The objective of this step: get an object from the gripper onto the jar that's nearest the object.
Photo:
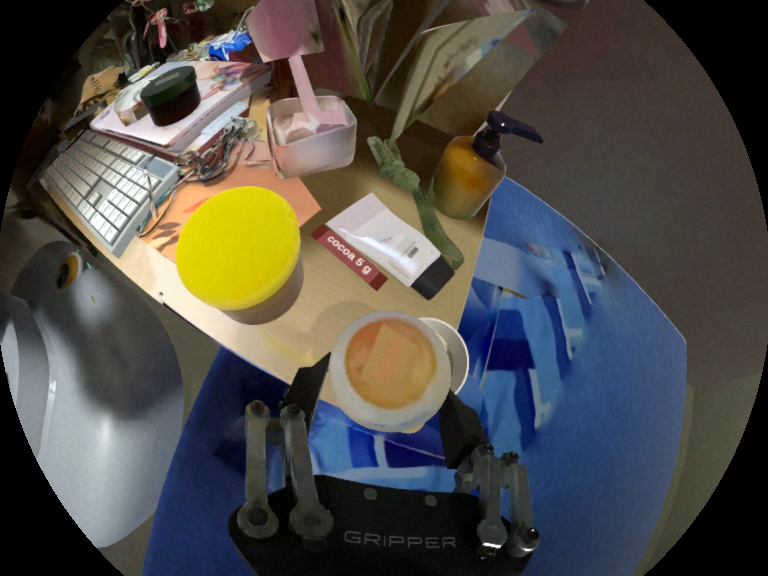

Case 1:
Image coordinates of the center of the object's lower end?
(387, 373)
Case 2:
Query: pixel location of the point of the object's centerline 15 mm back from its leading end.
(393, 368)
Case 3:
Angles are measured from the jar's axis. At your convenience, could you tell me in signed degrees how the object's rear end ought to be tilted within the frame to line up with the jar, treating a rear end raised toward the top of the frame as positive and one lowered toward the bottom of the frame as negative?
-6.6°
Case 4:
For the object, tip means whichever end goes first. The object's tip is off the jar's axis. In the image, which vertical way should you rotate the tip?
Up
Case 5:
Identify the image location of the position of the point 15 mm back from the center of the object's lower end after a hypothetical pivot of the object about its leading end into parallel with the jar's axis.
(392, 372)
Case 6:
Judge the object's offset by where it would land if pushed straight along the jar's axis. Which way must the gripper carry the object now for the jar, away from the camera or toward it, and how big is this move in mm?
Away from the camera, 32.8 mm.
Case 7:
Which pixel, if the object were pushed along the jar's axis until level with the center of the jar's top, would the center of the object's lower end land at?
(382, 374)
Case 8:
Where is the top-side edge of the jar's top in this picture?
(417, 317)
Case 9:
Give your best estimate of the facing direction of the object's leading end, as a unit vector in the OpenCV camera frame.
[-0.22, 0.46, 0.86]
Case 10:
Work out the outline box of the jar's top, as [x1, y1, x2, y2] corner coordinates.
[384, 318, 468, 406]
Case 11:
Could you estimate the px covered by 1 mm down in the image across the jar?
1.5
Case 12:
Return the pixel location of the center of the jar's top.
(428, 361)
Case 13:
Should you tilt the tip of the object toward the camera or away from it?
away
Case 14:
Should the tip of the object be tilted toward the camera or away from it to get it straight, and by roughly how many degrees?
Away from the camera, 4.1°
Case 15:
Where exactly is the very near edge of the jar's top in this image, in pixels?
(384, 371)
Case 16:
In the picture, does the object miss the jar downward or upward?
It misses downward in the picture.
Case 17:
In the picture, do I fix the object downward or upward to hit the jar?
Fix it upward in the picture.
